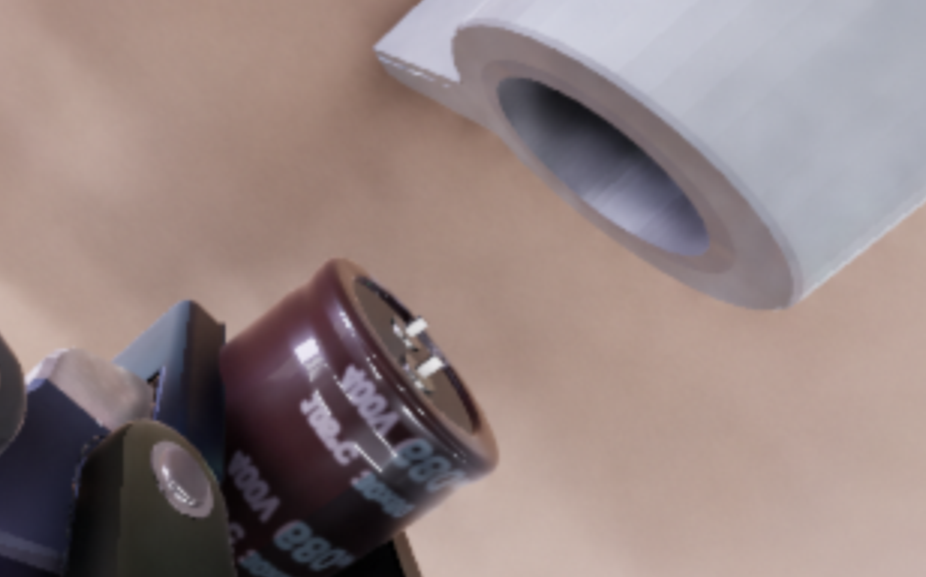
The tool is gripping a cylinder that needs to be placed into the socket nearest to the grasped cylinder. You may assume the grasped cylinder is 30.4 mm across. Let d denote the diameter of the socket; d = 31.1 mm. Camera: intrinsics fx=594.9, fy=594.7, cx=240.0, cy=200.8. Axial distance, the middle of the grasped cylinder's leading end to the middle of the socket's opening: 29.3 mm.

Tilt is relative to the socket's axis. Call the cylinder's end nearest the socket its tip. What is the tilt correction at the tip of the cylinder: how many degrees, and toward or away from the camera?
7° away from the camera
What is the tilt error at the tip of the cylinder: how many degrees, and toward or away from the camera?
7° toward the camera
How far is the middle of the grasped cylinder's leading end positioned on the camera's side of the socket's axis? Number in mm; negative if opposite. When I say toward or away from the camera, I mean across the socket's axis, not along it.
7.1
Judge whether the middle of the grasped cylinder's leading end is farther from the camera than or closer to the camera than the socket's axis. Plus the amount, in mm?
Closer, 7.1 mm
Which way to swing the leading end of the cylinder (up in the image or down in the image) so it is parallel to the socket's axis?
Up
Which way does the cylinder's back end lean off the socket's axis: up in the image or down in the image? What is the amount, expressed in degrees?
Up, 4 degrees
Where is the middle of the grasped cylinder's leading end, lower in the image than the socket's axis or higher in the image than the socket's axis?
Lower
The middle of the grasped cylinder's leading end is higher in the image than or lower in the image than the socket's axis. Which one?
Lower
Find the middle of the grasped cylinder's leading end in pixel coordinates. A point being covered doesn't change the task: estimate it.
(431, 337)
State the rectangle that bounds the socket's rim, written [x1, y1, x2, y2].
[497, 76, 709, 255]
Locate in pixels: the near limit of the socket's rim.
(623, 133)
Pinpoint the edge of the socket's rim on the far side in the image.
(568, 187)
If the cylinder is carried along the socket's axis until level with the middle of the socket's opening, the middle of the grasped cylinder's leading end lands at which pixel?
(625, 169)
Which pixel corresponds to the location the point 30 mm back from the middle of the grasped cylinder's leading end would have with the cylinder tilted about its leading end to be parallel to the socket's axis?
(254, 491)
